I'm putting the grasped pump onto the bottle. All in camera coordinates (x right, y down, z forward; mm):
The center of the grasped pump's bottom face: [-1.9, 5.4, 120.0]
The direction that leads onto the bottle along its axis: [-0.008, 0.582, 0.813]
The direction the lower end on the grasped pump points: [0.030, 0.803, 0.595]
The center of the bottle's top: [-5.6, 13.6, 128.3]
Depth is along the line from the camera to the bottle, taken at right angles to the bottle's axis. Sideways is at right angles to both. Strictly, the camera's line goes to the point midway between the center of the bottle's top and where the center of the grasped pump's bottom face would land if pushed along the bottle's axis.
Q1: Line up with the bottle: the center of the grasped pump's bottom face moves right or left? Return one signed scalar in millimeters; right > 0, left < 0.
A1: -3.7
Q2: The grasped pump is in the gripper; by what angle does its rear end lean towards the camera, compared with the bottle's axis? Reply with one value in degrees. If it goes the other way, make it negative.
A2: -18
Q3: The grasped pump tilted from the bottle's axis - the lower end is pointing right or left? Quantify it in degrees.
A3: Right, 1°
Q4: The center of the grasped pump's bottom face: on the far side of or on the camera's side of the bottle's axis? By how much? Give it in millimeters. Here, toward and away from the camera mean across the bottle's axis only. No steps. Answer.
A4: Far side, 1.7 mm
